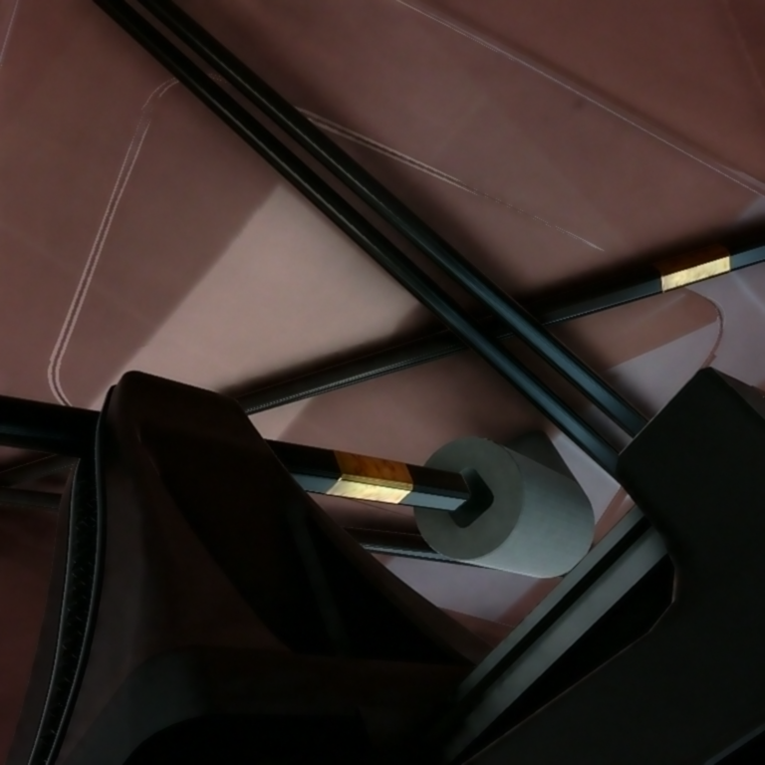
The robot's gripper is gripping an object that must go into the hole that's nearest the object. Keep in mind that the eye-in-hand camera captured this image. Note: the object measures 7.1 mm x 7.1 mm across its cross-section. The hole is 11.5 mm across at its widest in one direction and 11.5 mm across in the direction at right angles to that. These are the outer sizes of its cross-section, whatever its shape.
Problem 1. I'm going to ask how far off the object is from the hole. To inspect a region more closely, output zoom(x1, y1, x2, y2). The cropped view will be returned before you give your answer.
zoom(350, 380, 560, 590)
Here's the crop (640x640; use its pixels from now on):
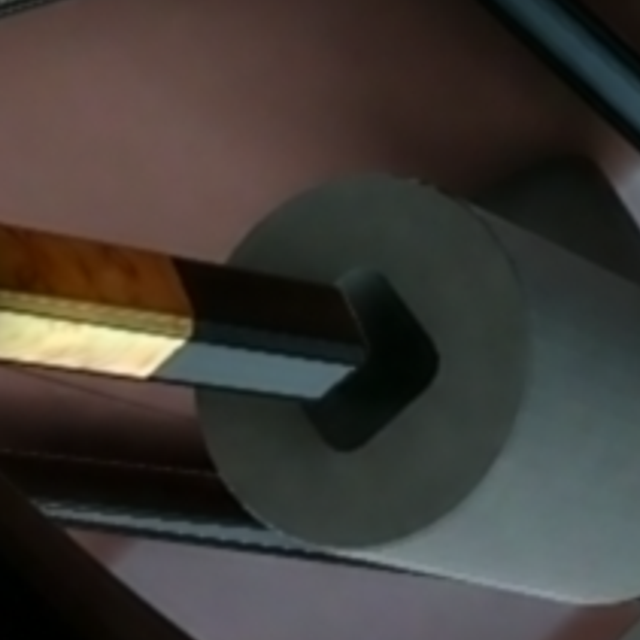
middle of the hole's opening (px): (354, 358)
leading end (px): (327, 344)
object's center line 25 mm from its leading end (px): (73, 304)
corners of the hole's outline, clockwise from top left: (261, 351), (367, 252), (451, 366), (340, 466)
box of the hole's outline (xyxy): [261, 252, 451, 466]
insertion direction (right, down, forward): [0.54, 0.27, 0.80]
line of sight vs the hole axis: 29°
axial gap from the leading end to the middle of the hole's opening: 10.0 mm
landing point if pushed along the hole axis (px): (390, 366)
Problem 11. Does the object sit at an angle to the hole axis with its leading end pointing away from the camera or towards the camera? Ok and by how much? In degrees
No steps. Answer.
towards, 12°
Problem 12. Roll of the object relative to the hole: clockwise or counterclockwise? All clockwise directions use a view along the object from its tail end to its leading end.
clockwise
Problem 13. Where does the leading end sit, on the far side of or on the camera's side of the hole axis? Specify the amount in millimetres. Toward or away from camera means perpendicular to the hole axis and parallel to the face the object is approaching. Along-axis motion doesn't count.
camera's side, 3.1 mm
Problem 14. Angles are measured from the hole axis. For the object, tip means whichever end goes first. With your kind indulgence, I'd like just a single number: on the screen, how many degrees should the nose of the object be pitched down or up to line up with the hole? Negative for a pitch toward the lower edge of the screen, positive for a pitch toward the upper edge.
-7°
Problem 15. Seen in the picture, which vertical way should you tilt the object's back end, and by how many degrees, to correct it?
Up, 7°
